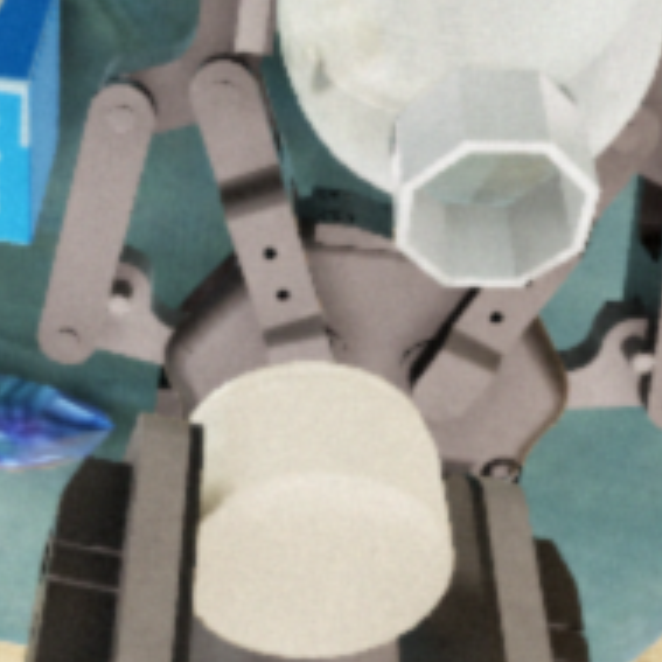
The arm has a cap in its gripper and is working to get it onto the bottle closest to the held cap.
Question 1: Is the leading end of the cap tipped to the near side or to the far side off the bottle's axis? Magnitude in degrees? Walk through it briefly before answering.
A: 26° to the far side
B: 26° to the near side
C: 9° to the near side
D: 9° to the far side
If it were straight, the cap would be seen about 53° from end-on
It's seen about 44° from end-on
Its tail end leans 53 - 44 = 9° to the near side, so its leading end points to the far side
Answer: D
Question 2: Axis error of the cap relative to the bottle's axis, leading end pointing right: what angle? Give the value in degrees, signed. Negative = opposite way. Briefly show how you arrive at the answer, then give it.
Leading end at (302, 456)
10 mm back along its center line: (308, 517)
If it were straight, that would be at (300, 526)
The difference has a component of 9.2 px right
At about 8.79 px/mm, that's 9.2 / 8.79 = 1.0 mm
Its tail end leans asin(1.0 / 10) = 6° that way, so its leading end points left
Answer: -6
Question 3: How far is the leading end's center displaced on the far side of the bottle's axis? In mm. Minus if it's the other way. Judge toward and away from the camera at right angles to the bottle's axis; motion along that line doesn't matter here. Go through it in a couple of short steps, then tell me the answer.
Leading end at (302, 456), bottle at (494, 219)
Gap along the axis ≈ 29.2 mm
Pushed straight on, it lands at (306, 286)
Its miss has a component of 54.8 px to the far side
Scale that way ≈ 5.6 px/mm
Offset = 54.8 / 5.6 = 9.8 mm
Answer: 9.8
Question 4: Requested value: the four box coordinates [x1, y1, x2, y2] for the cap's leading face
[177, 359, 427, 541]
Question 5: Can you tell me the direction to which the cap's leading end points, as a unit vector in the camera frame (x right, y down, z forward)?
[0.01, -0.64, 0.77]
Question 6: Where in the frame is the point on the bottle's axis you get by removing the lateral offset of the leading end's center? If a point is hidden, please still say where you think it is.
(517, 395)
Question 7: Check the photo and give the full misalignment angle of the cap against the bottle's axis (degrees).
10°
